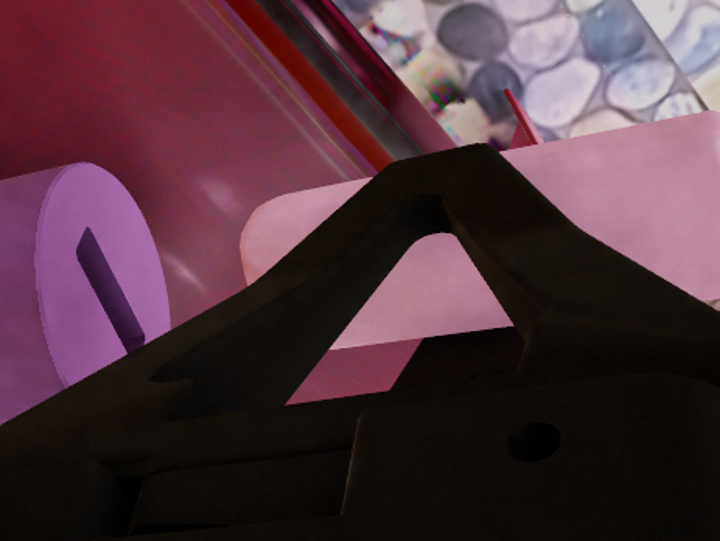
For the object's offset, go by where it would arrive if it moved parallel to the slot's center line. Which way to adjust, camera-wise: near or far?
Far.
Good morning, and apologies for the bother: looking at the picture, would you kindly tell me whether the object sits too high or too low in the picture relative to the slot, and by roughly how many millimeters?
Too low, by 1.7 mm
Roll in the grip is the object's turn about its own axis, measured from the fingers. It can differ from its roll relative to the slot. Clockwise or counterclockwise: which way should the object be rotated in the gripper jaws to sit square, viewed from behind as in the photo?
Counterclockwise
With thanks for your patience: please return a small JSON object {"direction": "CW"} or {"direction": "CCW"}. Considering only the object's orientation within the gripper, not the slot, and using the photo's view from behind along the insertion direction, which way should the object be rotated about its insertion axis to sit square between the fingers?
{"direction": "CCW"}
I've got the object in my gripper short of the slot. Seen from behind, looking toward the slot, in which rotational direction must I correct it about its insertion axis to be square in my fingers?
Counter-clockwise
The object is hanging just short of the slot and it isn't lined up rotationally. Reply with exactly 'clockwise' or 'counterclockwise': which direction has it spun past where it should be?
clockwise
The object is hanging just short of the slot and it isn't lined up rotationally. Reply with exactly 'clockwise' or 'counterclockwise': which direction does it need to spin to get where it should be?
counterclockwise
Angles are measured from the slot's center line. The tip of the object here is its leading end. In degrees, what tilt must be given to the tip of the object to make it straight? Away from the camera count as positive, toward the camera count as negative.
-5°
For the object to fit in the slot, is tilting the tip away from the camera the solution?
No
